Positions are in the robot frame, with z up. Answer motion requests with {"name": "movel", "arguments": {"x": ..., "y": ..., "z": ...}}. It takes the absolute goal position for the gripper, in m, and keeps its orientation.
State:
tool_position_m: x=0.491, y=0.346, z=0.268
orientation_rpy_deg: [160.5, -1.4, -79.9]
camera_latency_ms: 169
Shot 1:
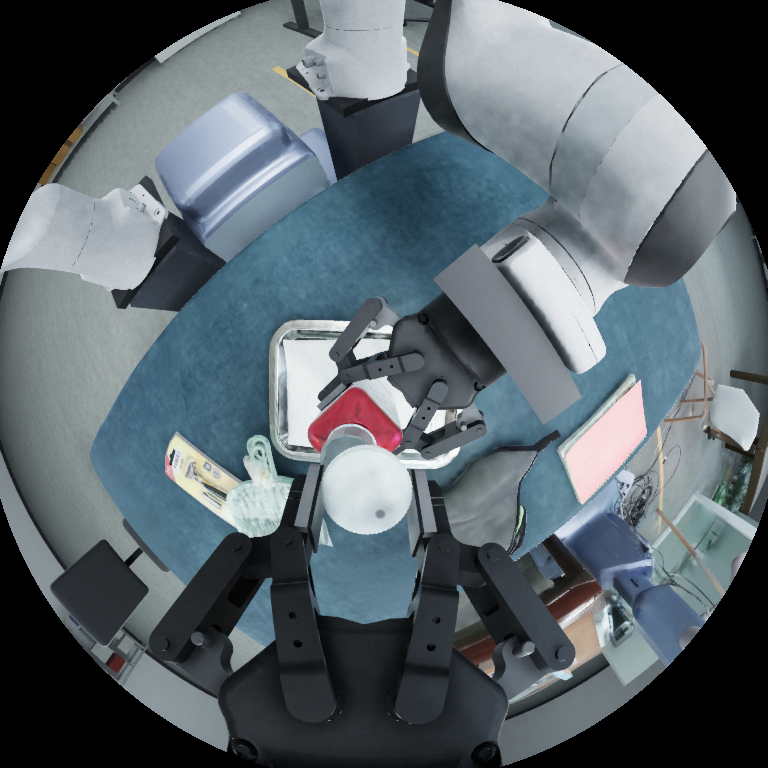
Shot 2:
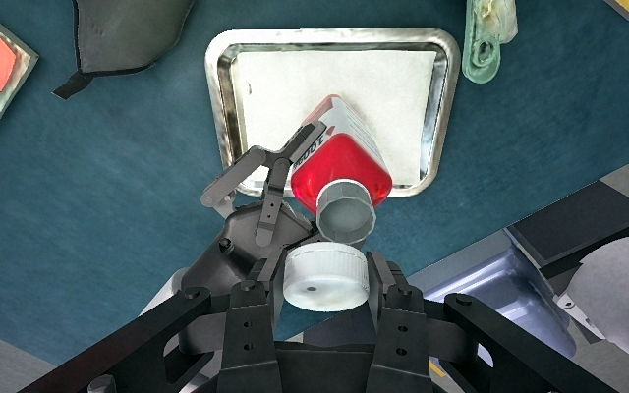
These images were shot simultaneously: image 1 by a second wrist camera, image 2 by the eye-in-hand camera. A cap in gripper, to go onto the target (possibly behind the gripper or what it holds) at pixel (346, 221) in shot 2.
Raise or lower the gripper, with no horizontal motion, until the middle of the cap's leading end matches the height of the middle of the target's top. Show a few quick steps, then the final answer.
Now at x=0.491, y=0.346, z=0.268
Move by x=0.000, y=0.000, z=-0.032
x: 0.491 + 0.000 = 0.491
y: 0.346 + 0.000 = 0.346
z: 0.268 - 0.032 = 0.236
Answer: {"name": "movel", "arguments": {"x": 0.491, "y": 0.346, "z": 0.236}}
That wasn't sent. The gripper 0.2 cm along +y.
{"name": "movel", "arguments": {"x": 0.491, "y": 0.348, "z": 0.268}}
